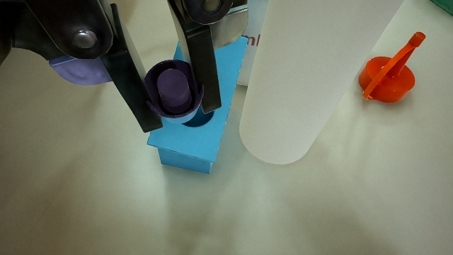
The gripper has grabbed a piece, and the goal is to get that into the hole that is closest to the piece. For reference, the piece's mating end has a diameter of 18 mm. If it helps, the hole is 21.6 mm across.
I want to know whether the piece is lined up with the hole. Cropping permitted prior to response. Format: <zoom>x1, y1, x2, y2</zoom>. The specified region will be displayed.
<zoom>110, 50, 230, 170</zoom>
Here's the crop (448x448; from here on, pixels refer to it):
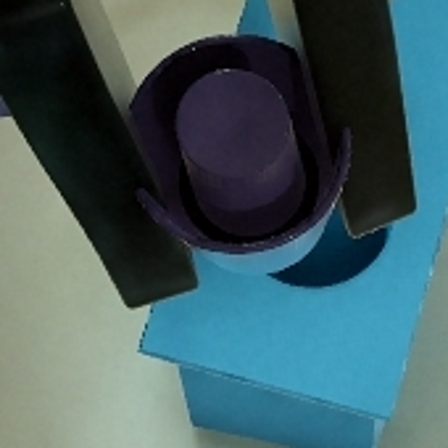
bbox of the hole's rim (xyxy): [229, 125, 394, 287]
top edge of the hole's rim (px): (313, 125)
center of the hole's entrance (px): (312, 205)
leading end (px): (255, 202)

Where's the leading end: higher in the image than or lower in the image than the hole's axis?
lower

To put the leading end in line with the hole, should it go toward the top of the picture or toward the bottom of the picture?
up
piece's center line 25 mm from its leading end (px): (236, 134)
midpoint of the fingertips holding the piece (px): (254, 189)

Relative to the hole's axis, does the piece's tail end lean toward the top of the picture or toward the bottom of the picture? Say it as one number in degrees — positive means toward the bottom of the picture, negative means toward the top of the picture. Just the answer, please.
-2

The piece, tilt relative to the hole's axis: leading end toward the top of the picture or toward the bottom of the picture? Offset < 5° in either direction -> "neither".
neither
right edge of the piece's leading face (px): (330, 203)

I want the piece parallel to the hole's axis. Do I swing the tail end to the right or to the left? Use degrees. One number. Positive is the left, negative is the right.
0
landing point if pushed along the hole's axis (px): (268, 243)
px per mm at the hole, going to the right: 7.7
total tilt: 2°
